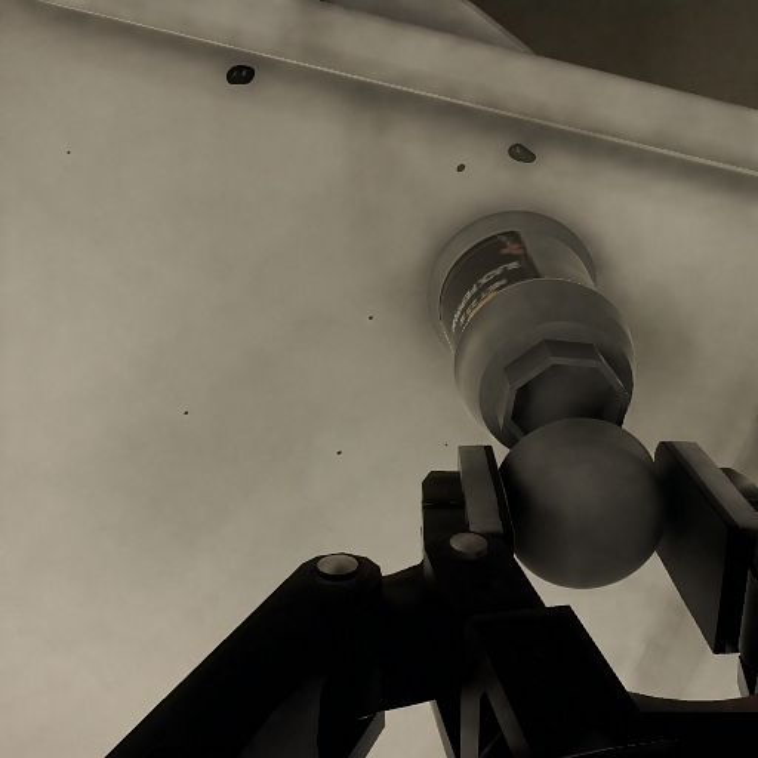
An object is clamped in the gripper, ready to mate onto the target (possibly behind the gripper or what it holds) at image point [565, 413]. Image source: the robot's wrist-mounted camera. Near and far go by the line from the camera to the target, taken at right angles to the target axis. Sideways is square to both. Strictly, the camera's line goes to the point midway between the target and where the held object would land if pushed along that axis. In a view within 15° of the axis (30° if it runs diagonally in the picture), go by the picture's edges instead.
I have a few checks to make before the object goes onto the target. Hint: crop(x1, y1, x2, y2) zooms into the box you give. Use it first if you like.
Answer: crop(390, 290, 740, 640)
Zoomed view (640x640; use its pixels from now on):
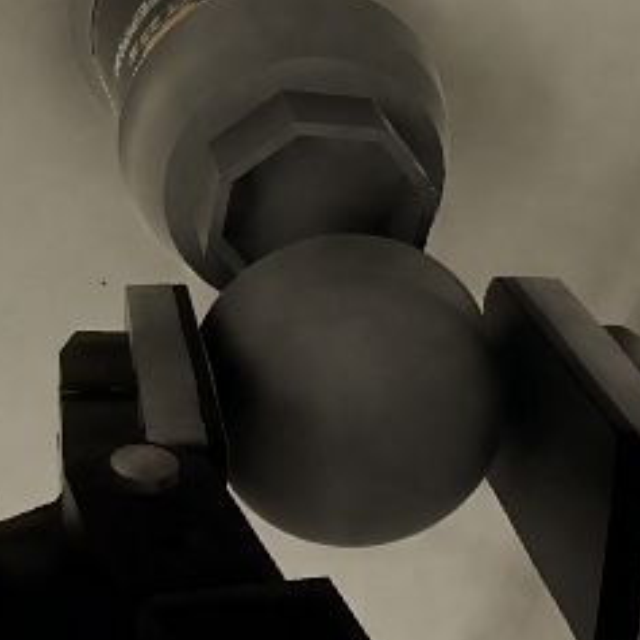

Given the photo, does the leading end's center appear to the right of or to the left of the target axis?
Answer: left

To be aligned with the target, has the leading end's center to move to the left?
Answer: no

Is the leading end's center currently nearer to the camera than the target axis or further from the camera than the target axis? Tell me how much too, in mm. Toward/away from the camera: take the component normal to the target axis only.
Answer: further, 11.1 mm

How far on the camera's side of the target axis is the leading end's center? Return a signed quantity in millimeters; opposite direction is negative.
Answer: -11.1

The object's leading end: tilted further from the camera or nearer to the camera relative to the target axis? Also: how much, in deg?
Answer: further, 7°

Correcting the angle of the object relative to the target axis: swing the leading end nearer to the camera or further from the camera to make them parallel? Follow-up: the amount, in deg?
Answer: nearer, 7°

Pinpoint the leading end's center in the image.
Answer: (339, 375)

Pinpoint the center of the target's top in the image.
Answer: (320, 225)

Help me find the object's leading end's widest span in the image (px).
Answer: 306 px

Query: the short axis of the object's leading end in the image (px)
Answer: 271 px

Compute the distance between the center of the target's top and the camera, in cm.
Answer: 17.3 cm

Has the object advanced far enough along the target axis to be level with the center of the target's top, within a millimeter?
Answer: no

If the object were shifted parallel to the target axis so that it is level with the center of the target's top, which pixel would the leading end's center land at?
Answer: (318, 322)
